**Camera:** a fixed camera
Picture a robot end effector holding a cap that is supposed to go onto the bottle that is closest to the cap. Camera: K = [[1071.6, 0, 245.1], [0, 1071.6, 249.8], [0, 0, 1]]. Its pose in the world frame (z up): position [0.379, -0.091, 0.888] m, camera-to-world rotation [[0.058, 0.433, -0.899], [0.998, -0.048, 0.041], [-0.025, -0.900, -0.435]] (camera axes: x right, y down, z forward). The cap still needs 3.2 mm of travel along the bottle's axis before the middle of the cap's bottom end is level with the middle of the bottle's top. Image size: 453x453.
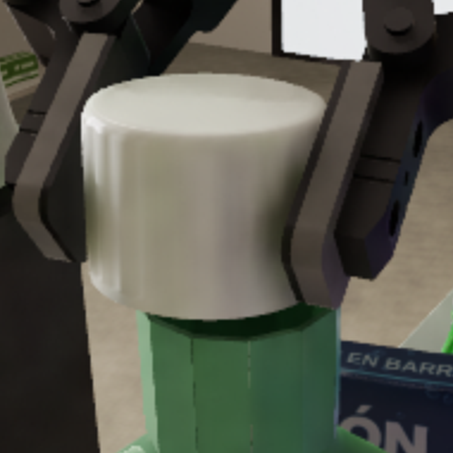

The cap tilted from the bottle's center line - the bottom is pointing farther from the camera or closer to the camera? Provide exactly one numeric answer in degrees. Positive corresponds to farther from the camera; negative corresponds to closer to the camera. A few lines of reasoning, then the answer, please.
If it were straight, the cap would be seen about 63° from end-on
It's seen about 65° from end-on
Its top leans 65 - 63 = 2° farther from the camera, so its bottom points closer to the camera
=> -2

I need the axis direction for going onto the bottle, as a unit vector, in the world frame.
[0.00, 0.00, -1.00]

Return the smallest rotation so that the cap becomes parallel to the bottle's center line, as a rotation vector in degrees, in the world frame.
[2, 2, 0]

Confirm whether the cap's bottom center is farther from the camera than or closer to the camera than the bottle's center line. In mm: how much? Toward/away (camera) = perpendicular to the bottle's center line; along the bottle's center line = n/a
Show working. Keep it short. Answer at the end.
Bottom at [207, 269], bottle at [239, 289]
Gap along the axis ≈ 3.2 mm
Pushed straight on, it lands at [208, 285]
Its miss has a component of 5.7 px farther from the camera
Scale that way ≈ 2.54 px/mm
Offset = 5.7 / 2.54 = 2.2 mm
=> farther, 2.2 mm

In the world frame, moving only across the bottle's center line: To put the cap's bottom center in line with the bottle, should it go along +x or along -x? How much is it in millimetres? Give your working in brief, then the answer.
Move right ≈ 5.6 mm, along [0.02, 1.00, 0.00]
Move farther from the camera ≈ -2.2 mm, along [-1.00, 0.02, 0.00]
x: 5.6 × 0.02 + -2.2 × -1.0 = 2.3 mm
=> +x, 2.3 mm

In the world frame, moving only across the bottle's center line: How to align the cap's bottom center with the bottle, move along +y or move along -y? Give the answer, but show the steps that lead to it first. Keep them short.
Move right ≈ 5.6 mm, along [0.02, 1.00, 0.00]
Move farther from the camera ≈ -2.2 mm, along [-1.00, 0.02, 0.00]
y: 5.6 × 1.0 + -2.2 × 0.02 = 5.6 mm
=> +y

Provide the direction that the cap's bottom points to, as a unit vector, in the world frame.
[0.04, -0.04, -1.00]

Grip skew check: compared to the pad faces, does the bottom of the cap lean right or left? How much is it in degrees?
0 degrees

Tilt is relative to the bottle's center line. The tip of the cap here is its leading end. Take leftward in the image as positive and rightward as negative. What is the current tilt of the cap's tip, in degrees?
2°

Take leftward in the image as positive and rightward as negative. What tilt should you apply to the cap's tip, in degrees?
-2°

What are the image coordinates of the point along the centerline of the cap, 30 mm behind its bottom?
[206, 110]

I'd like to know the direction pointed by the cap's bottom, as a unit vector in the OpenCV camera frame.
[-0.01, 0.92, 0.40]

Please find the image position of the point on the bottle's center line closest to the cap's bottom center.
[238, 274]

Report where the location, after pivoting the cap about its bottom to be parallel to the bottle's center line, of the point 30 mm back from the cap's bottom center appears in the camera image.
[200, 112]
